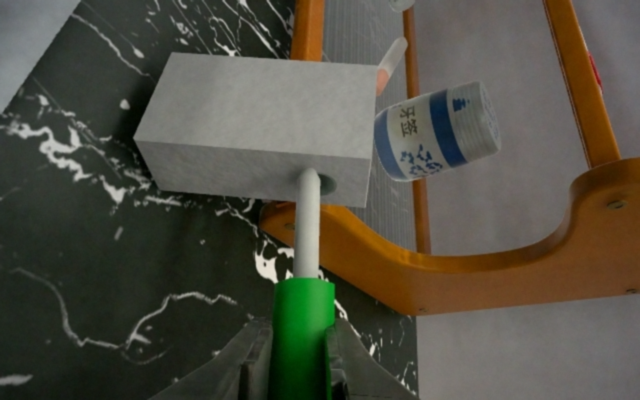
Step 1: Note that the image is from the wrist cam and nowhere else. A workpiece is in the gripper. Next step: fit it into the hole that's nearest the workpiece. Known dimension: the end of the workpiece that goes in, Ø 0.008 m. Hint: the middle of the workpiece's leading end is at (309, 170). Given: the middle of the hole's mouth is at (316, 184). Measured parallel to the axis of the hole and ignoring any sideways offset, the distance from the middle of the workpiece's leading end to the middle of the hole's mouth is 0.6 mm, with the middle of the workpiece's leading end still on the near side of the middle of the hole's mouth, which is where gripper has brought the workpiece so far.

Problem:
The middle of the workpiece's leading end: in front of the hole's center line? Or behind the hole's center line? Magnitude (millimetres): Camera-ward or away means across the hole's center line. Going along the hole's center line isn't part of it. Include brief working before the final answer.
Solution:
Leading end at (309, 170), hole at (316, 184)
Gap along the axis ≈ 0.6 mm
Pushed straight in, it lands at (309, 169)
Its miss has a component of 13.4 px toward the viewer
Scale that way ≈ 1.66 px/mm
Offset = 13.4 / 1.66 = 8.1 mm
Answer: In front, 8.1 mm

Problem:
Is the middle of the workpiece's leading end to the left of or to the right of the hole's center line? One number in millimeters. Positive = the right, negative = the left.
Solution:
-3.5

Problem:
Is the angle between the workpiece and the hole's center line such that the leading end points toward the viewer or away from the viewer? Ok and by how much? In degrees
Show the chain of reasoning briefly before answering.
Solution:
Leading end at (309, 170)
50 mm back along its center line: (304, 311)
If it were straight, that would be at (288, 304)
The difference has a component of 5.1 px away from the viewer
At about 1.22 px/mm, that's 5.1 / 1.22 = 4.2 mm
Its back end leans asin(4.2 / 50) = 5° that way, so its leading end points toward the viewer
Answer: Toward, 5°

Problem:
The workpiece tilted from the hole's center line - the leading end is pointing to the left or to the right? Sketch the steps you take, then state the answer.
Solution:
Leading end at (309, 170)
50 mm back along its center line: (304, 311)
If it were straight, that would be at (288, 304)
The difference has a component of 17.0 px to the right
At about 3.37 px/mm, that's 17.0 / 3.37 = 5.0 mm
Its back end leans asin(5.0 / 50) = 6° that way, so its leading end points to the left
Answer: Left
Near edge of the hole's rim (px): (318, 173)
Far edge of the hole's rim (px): (315, 194)
